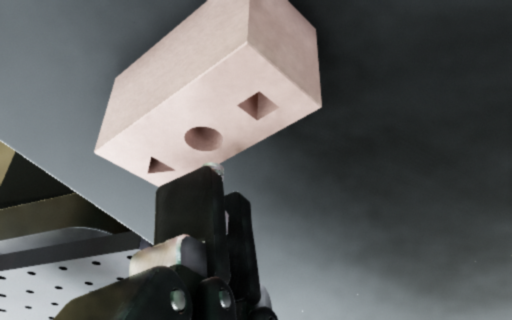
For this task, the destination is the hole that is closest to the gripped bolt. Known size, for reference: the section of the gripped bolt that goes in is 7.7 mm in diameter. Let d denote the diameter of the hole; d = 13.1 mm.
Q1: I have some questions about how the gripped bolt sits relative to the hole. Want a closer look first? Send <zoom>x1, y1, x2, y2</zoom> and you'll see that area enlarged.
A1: <zoom>160, 100, 280, 220</zoom>
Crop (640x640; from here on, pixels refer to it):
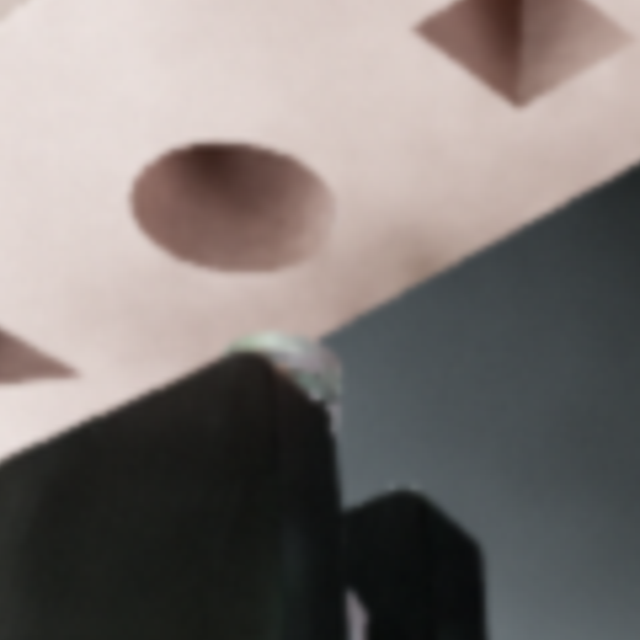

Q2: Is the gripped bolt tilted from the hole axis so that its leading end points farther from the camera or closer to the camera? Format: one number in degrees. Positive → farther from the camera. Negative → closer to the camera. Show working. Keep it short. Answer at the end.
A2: Leading end at x=280, y=366
10 mm back along its center line: x=268, y=504
If it were straight, that would be at x=267, y=500
The difference has a component of 4.7 px farther from the camera
At about 8.72 px/mm, that's 4.7 / 8.72 = 0.5 mm
Its tail end leans asin(0.5 / 10) = 3° that way, so its leading end points closer to the camera
=> -3

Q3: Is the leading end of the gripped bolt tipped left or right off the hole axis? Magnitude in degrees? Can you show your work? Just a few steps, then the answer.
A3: Leading end at x=280, y=366
10 mm back along its center line: x=268, y=504
If it were straight, that would be at x=267, y=500
The difference has a component of 2.0 px right
At about 16.47 px/mm, that's 2.0 / 16.47 = 0.1 mm
Its tail end leans asin(0.1 / 10) = 1° that way, so its leading end points left
=> left, 1°

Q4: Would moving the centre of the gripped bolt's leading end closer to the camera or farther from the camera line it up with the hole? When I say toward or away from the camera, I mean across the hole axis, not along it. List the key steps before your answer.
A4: Leading end at x=280, y=366, hole at x=234, y=209
Gap along the axis ≈ 7.1 mm
Pushed straight in, it lands at x=289, y=276
Its miss has a component of 60.0 px farther from the camera
Scale that way ≈ 9.6 px/mm
Offset = 60.0 / 9.6 = 6.2 mm
=> closer

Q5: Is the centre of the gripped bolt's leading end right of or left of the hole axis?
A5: right

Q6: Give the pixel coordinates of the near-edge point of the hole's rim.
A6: x=240, y=142

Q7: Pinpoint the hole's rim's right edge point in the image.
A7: x=339, y=221

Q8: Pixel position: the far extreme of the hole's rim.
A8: x=228, y=273

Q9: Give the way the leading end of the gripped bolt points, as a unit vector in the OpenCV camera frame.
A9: [0.02, -0.84, 0.55]

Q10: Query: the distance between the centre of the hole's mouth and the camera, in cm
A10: 15.8 cm
